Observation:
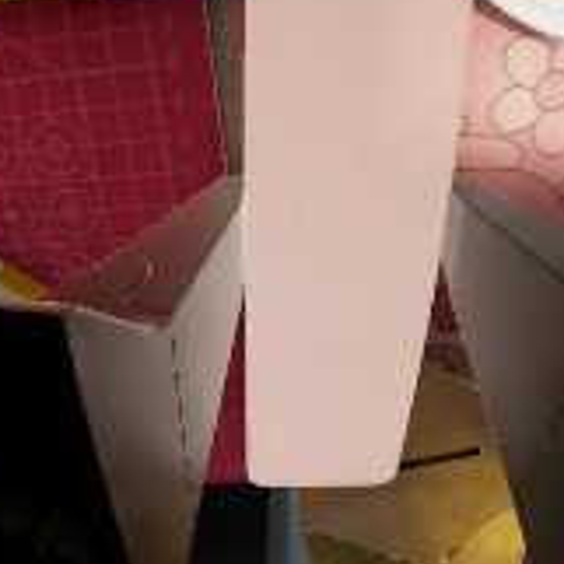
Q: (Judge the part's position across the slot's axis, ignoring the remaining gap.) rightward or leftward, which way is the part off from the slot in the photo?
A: leftward
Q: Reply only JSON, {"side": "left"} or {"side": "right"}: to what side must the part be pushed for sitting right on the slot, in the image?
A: {"side": "right"}
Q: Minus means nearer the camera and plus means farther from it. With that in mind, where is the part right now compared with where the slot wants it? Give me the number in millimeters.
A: -3.9 mm
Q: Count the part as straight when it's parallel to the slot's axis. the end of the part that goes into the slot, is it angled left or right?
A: left
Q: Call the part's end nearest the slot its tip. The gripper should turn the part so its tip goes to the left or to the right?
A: So the tip goes to the right.
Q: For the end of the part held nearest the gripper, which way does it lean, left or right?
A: right
